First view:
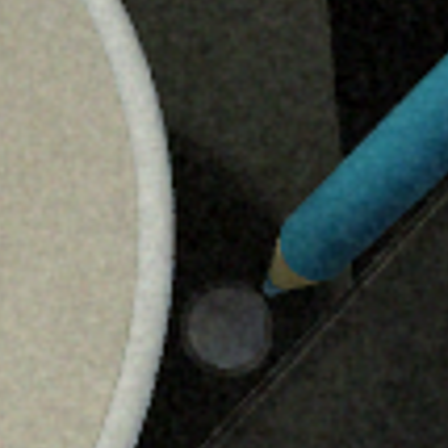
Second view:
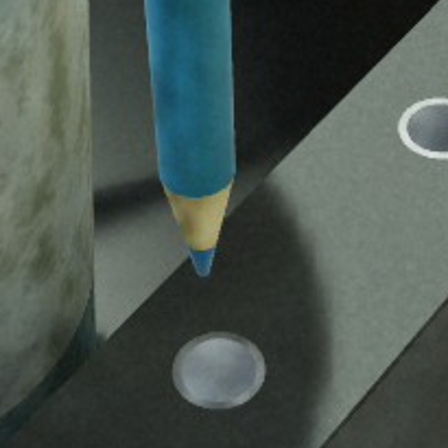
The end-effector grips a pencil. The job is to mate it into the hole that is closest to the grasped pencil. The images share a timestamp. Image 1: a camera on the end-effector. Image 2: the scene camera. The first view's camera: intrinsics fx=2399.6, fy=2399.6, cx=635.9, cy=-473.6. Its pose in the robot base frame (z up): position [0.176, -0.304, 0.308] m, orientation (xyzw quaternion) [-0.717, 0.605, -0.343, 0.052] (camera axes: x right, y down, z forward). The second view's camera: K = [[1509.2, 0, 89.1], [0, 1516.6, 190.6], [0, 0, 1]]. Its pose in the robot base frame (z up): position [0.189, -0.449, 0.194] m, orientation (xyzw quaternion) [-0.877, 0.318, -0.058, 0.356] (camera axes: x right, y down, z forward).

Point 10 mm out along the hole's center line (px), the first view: x=256, y=304
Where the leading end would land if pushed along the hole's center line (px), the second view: x=213, y=366
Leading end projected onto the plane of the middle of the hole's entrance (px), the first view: x=220, y=327
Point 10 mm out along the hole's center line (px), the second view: x=212, y=313

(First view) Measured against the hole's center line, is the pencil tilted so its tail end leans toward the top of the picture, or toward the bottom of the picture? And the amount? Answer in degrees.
Up, 3°

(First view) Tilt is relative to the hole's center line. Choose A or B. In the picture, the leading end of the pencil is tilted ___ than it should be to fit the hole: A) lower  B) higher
A
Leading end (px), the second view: x=203, y=273
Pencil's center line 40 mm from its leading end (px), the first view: x=410, y=151
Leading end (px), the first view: x=268, y=289
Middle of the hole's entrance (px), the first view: x=226, y=327
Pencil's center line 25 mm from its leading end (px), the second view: x=192, y=86
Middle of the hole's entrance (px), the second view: x=218, y=369
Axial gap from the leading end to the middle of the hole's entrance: 16.0 mm

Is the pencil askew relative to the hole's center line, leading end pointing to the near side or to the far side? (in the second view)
Near side

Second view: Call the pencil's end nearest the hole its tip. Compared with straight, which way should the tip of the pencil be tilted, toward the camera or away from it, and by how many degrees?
Away from the camera, 2°
